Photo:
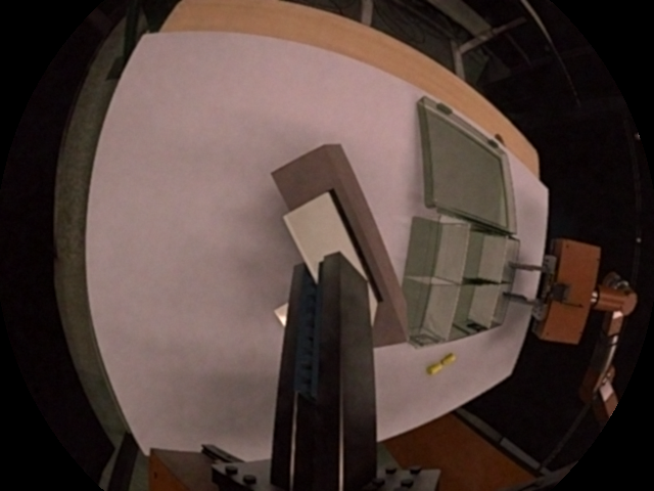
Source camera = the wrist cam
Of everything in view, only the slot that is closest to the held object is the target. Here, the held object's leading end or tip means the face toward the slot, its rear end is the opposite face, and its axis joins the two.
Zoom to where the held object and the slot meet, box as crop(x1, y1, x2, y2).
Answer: crop(220, 110, 420, 310)
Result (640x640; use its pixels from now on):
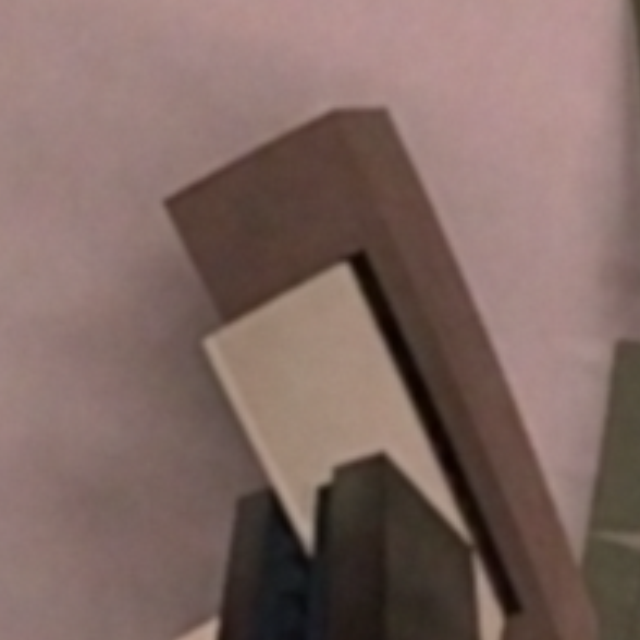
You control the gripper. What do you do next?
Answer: Swing the held object's rear end 3 degrees to the right, pivoting on its leading end. Move the held object 0.16 cm to the right. Then slide it straight in.
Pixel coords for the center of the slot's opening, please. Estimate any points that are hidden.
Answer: (442, 452)
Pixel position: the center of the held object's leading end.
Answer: (430, 456)
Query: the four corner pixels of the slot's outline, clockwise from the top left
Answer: (338, 259), (364, 248), (525, 612), (502, 618)
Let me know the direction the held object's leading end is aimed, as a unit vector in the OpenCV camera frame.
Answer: [0.30, -0.40, 0.87]
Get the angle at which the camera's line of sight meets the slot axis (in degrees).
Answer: 28
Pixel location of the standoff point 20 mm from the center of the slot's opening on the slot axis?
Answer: (423, 523)
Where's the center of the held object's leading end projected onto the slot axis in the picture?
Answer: (440, 463)
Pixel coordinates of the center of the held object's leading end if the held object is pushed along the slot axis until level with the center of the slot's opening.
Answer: (433, 446)
